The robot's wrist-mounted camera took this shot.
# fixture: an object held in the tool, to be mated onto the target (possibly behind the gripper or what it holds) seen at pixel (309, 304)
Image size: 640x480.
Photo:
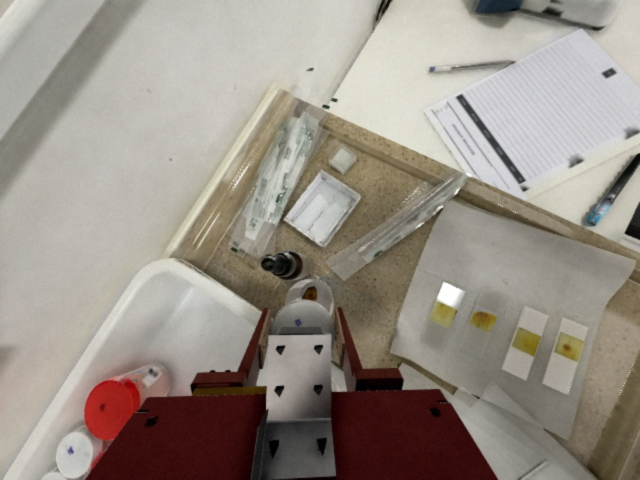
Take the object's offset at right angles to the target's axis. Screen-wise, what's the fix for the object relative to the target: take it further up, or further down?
Take it further up on the screen.
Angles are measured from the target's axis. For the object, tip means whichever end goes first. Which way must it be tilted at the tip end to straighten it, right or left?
right
